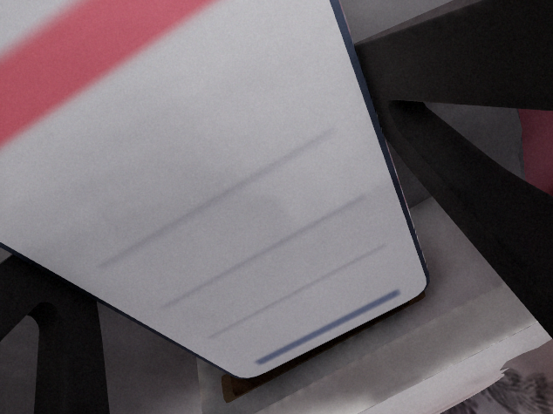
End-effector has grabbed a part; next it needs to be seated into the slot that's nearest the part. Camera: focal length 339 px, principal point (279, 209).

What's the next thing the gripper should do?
Shift the part 7.6 mm to the left and 0.5 mm toward the bottom of the picture. Then push it straight in.
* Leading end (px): (332, 328)
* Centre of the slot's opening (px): (317, 339)
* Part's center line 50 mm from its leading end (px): (265, 253)
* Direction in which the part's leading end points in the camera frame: [0.45, 0.62, 0.64]
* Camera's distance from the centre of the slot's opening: 13.6 cm

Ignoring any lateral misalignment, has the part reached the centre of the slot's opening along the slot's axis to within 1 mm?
No
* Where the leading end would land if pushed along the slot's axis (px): (337, 334)
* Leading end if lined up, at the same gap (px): (312, 333)
